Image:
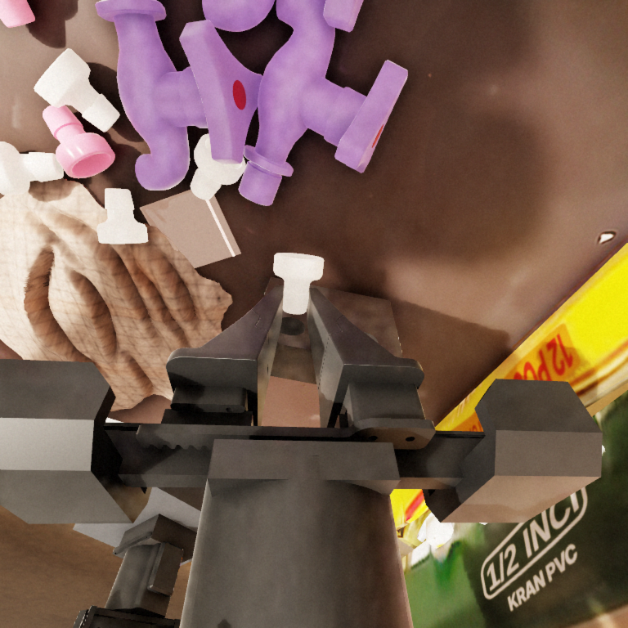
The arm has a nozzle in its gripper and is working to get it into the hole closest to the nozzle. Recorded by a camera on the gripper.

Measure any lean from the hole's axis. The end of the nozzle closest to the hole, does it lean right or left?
It leans right.
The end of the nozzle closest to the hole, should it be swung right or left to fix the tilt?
It should be swung left.
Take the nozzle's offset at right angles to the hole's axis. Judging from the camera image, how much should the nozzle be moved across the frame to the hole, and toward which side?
0.9 mm toward the left
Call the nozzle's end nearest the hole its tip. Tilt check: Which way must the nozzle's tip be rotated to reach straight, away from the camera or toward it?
The tip must be rotated 17° away from the camera.
